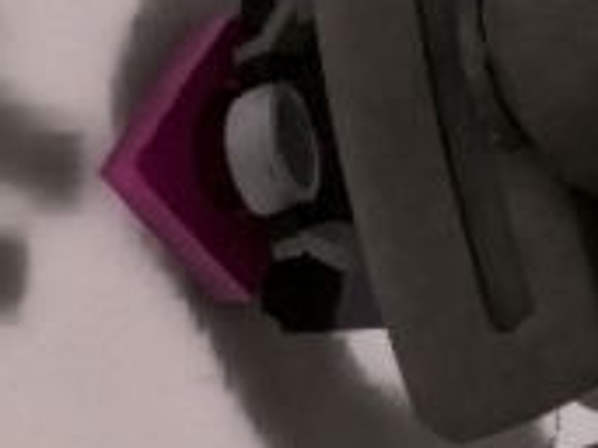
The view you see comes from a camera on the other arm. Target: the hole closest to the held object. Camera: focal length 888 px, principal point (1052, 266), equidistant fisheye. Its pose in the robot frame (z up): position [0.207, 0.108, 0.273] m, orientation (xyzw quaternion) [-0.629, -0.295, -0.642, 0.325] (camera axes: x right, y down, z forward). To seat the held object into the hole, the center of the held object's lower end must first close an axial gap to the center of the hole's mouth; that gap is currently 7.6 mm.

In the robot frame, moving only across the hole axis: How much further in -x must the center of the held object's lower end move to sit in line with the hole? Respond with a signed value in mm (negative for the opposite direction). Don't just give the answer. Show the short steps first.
Move down in the image ≈ -3.9 mm, along [0.90, -0.44, 0.00]
Move away from the camera ≈ 1.9 mm, along [0.44, 0.90, 0.00]
x: -3.9 × 0.9 + 1.9 × 0.44 = -2.7 mm
=> +2.7
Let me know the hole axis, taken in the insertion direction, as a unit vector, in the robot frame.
[0.00, 0.00, -1.00]
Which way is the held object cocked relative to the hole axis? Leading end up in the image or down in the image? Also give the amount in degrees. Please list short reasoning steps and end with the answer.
Leading end at (248, 158)
10 mm back along its center line: (273, 149)
If it were straight, that would be at (267, 155)
The difference has a component of 5.2 px up in the image
At about 3.22 px/mm, that's 5.2 / 3.22 = 1.6 mm
Its rear end leans asin(1.6 / 10) = 9° that way, so its leading end points down in the image
=> down, 9°
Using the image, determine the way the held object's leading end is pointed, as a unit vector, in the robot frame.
[-0.04, -0.45, -0.89]
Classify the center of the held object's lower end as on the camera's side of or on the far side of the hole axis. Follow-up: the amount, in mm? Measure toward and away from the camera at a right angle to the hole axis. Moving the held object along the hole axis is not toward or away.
camera's side, 1.9 mm
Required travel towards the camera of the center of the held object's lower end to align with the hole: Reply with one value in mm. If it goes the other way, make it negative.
-1.9
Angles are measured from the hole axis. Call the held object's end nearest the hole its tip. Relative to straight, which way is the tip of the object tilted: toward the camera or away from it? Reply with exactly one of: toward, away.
toward
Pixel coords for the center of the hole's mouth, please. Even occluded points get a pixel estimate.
(237, 147)
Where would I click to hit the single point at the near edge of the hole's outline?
(191, 155)
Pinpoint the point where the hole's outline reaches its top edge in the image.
(233, 80)
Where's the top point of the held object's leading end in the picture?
(236, 100)
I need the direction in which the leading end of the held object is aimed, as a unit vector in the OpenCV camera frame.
[-0.87, 0.27, -0.41]
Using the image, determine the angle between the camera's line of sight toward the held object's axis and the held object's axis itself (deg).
66°
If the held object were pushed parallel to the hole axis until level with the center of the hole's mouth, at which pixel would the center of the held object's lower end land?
(235, 160)
